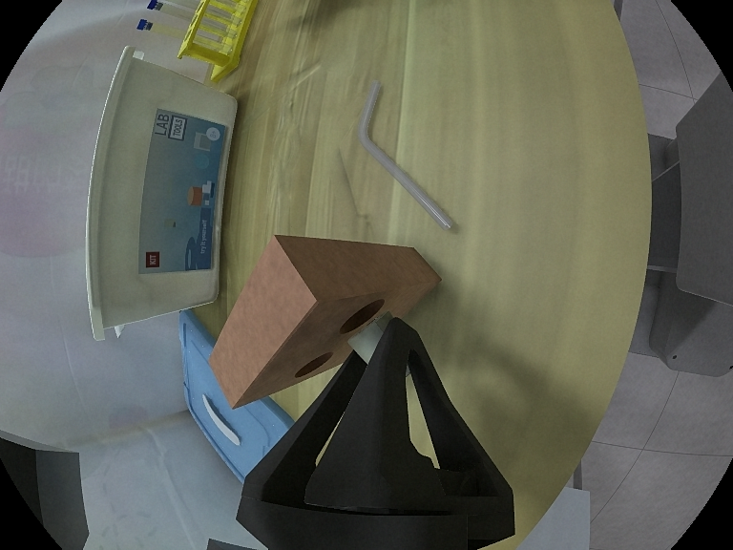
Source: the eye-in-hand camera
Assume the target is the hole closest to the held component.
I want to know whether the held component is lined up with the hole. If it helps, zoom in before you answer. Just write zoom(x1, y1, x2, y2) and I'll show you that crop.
zoom(310, 260, 410, 360)
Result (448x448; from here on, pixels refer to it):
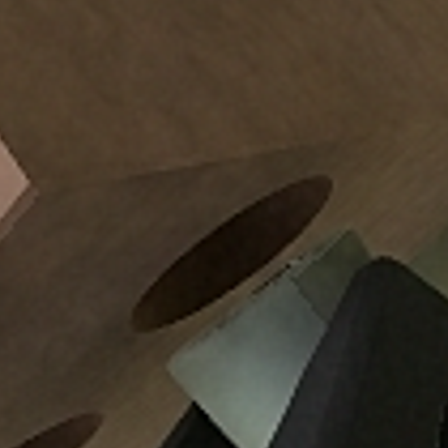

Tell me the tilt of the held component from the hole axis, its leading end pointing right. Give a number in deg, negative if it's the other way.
-1

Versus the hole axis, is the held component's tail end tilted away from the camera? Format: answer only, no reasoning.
Yes

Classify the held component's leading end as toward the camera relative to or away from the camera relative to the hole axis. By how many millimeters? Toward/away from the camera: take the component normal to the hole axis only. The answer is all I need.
Toward, 2.2 mm

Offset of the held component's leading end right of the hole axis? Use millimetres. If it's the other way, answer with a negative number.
-0.4
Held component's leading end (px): (255, 292)
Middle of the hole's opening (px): (233, 256)
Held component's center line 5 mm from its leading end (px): (288, 334)
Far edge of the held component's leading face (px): (253, 289)
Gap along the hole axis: 4.6 mm
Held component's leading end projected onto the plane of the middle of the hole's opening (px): (226, 254)
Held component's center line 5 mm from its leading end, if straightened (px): (287, 334)
